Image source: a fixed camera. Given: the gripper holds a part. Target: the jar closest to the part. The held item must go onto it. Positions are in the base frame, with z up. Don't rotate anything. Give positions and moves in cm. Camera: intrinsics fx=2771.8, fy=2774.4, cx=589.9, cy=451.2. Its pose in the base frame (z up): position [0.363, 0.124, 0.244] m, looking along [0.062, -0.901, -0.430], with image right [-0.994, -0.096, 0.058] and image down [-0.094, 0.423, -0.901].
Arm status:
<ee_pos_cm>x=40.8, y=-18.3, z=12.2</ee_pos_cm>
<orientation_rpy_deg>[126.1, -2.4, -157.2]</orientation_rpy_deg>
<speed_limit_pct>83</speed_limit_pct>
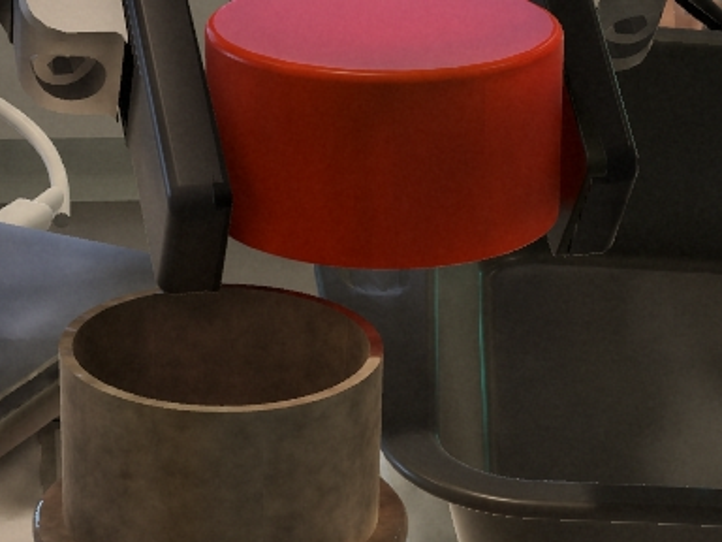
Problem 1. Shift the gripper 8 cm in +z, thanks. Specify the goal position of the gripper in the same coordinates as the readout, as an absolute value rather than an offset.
x=40.8, y=-18.3, z=20.2
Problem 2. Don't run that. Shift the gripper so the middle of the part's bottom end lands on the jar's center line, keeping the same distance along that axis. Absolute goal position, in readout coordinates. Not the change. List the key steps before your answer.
Now at x=40.8, y=-18.3, z=12.2
Move by x=1.5, y=2.2, z=0.0
x: 40.8 + 1.5 = 42.3
y: -18.3 + 2.2 = -16.1
z: 12.2 + 0.0 = 12.2
Answer: x=42.3, y=-16.1, z=12.2
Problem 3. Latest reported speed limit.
83%
